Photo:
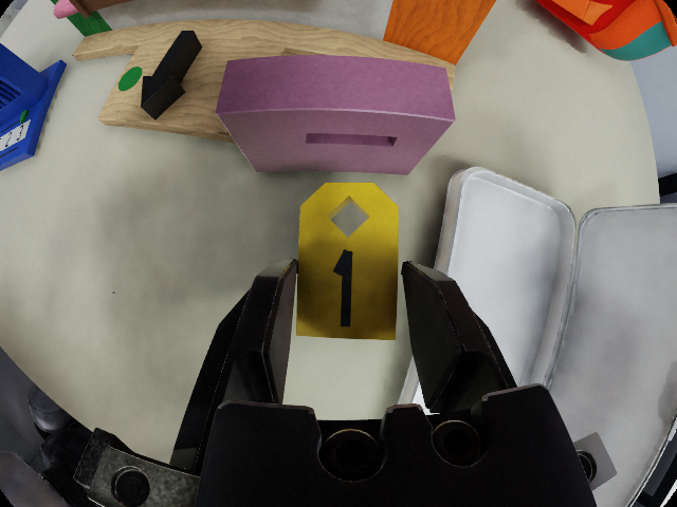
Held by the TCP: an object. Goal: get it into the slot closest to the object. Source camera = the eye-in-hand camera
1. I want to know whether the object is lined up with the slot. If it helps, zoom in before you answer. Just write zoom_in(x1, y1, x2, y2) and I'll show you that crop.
zoom_in(210, 100, 500, 390)
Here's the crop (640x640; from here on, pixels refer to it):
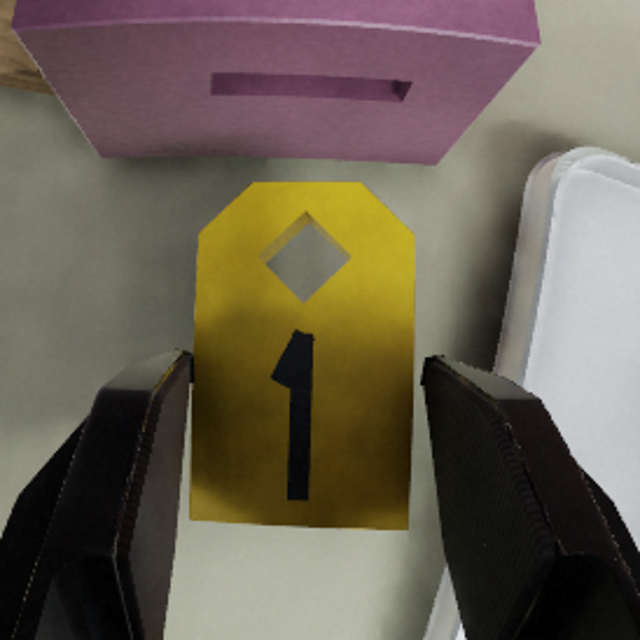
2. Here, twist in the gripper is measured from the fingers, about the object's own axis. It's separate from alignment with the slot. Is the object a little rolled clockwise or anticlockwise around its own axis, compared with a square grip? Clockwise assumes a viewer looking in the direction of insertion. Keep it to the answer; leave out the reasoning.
Anticlockwise
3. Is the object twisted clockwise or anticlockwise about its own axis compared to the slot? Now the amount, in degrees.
9° anticlockwise
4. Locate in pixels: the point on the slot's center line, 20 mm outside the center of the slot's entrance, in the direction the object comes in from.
(309, 186)
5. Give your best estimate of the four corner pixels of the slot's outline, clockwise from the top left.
(207, 73), (413, 81), (402, 102), (210, 95)
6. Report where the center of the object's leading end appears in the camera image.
(308, 187)
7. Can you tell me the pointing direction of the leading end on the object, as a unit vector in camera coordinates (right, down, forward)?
[0.03, -1.00, 0.07]
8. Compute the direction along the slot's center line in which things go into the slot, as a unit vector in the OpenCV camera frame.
[0.01, -1.00, 0.06]
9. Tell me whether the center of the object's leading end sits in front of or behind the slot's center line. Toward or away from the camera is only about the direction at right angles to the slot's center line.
In front
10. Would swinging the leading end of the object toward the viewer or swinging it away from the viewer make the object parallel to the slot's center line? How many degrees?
1° toward
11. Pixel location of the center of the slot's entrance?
(309, 86)
